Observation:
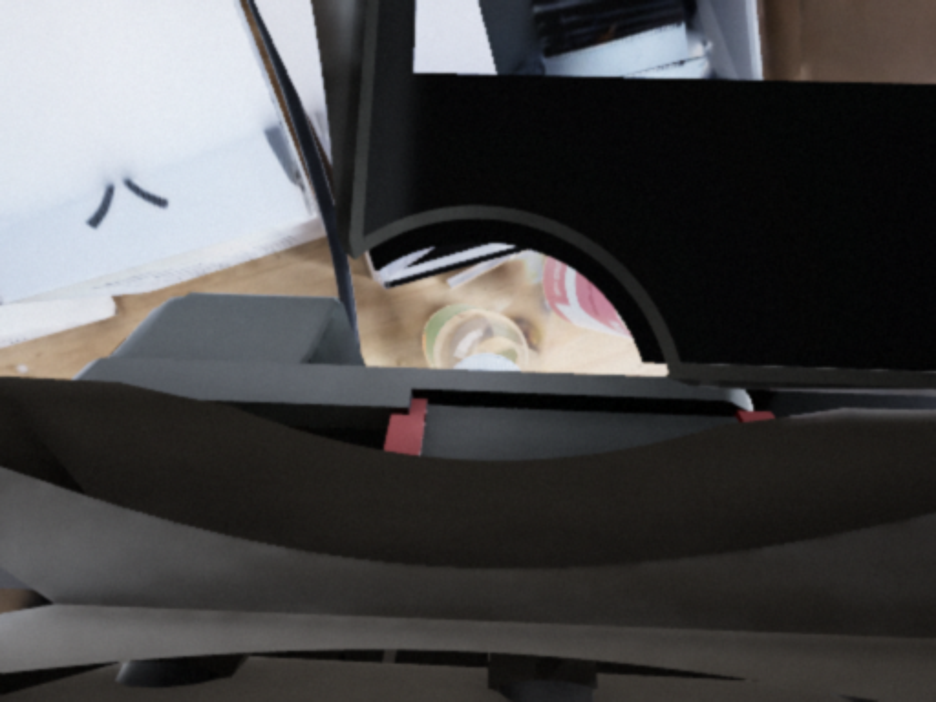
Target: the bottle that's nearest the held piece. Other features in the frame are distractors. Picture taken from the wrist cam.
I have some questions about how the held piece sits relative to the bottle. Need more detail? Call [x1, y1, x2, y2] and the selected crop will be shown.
[370, 290, 590, 510]
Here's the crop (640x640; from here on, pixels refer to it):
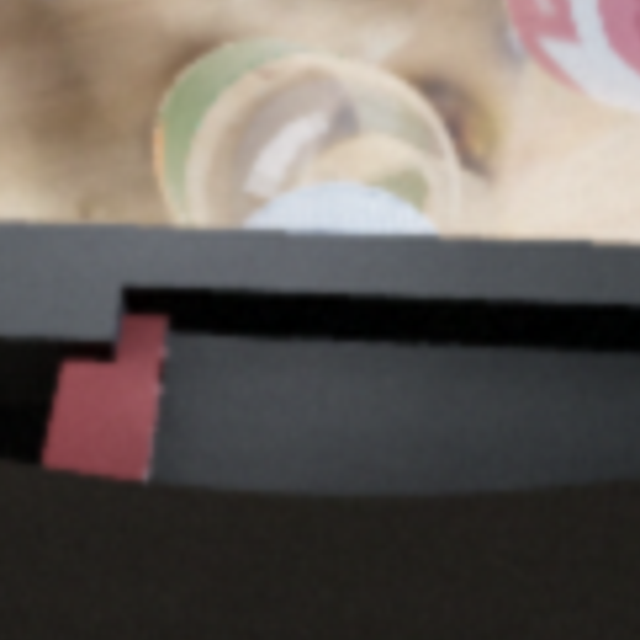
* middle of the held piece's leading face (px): (337, 304)
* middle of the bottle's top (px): (415, 249)
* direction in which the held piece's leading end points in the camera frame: [0.02, -0.21, 0.98]
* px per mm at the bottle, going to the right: 6.9
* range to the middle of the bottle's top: 17.3 cm
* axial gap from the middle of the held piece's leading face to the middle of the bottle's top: 8.9 mm
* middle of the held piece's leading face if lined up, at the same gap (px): (439, 264)
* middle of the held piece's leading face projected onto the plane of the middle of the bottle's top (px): (317, 286)

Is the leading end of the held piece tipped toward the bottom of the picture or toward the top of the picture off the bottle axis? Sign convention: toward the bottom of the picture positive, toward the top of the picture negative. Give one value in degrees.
-2

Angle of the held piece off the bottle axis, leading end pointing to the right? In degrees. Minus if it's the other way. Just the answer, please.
16

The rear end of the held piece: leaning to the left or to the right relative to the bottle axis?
left

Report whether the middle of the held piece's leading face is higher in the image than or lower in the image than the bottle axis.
lower

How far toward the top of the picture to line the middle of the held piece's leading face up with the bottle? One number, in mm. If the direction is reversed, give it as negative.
4.3
